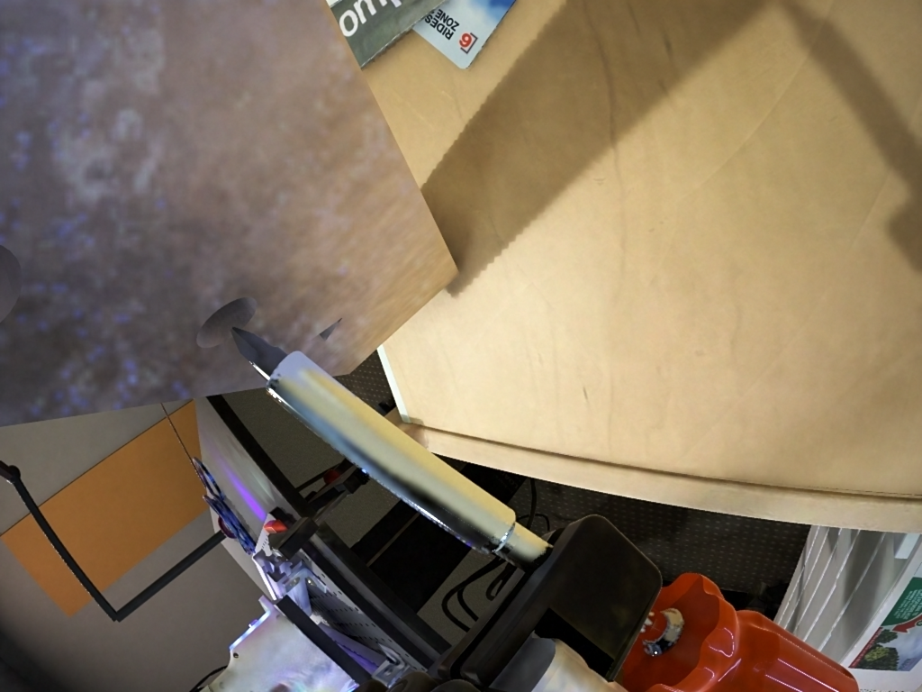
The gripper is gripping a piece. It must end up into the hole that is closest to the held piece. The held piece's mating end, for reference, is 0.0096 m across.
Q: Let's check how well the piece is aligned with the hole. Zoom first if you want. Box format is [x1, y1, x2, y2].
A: [100, 230, 360, 490]
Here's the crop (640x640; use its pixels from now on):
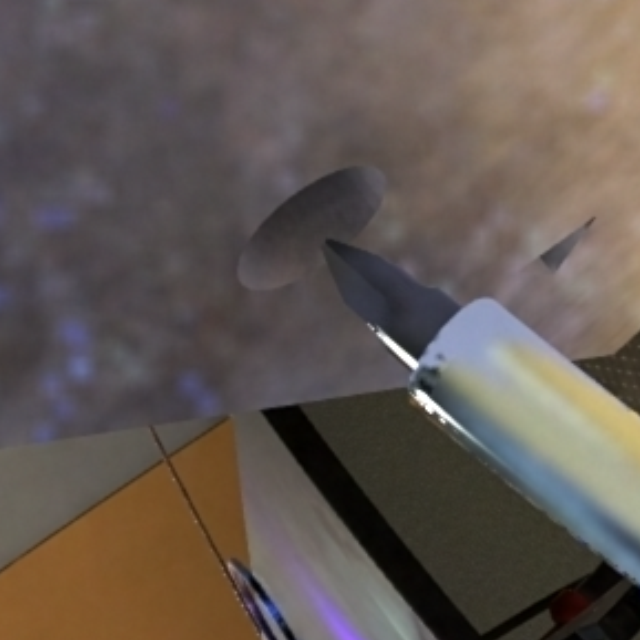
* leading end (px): (325, 243)
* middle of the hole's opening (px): (313, 229)
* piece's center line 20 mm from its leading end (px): (525, 412)
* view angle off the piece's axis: 66 degrees
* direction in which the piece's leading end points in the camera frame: [-0.80, -0.60, 0.00]
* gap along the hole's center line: 1.6 mm
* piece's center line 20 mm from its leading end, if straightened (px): (484, 455)
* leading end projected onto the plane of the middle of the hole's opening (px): (314, 226)
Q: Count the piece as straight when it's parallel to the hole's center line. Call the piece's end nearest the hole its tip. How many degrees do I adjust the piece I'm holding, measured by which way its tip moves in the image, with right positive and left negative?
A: 12°
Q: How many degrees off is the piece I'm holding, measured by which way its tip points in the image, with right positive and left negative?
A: -12°
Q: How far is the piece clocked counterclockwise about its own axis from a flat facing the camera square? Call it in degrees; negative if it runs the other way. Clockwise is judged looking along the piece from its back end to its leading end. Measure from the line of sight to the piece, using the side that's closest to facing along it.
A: 8
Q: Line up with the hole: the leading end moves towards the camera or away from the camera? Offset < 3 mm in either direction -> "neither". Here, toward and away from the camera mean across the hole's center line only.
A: neither
